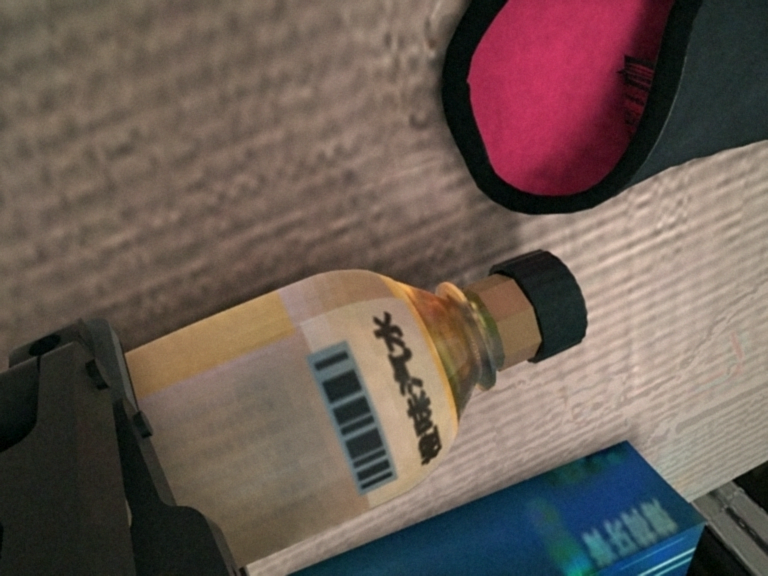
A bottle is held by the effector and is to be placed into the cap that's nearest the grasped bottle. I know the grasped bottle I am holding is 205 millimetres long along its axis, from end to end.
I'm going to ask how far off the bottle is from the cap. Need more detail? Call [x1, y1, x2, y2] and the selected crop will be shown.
[240, 206, 610, 576]
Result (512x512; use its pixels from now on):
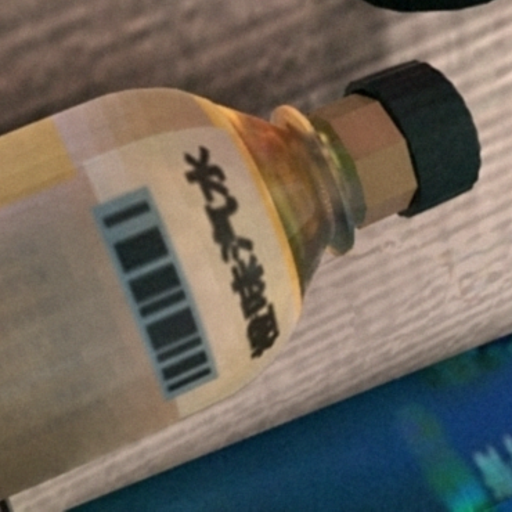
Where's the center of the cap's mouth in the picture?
[379, 149]
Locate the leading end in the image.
[380, 150]
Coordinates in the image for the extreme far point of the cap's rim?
[358, 157]
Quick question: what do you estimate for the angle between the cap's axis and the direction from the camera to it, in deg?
68.1°
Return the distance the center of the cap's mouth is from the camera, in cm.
17.3 cm
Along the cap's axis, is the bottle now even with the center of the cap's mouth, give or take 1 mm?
Yes
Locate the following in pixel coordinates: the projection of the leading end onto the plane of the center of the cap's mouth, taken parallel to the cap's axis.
[383, 148]
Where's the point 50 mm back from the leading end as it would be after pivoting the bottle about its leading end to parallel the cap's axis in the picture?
[160, 239]
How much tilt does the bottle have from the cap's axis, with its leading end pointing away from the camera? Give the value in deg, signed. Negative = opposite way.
1.1
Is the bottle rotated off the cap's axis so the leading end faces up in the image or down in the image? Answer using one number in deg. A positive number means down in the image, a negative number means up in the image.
-1.1
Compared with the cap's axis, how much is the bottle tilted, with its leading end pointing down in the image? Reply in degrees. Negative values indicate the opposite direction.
-1.1
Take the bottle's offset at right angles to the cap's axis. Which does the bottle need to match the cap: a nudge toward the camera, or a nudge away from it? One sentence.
It needs a nudge away from the camera.
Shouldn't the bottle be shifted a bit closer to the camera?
No
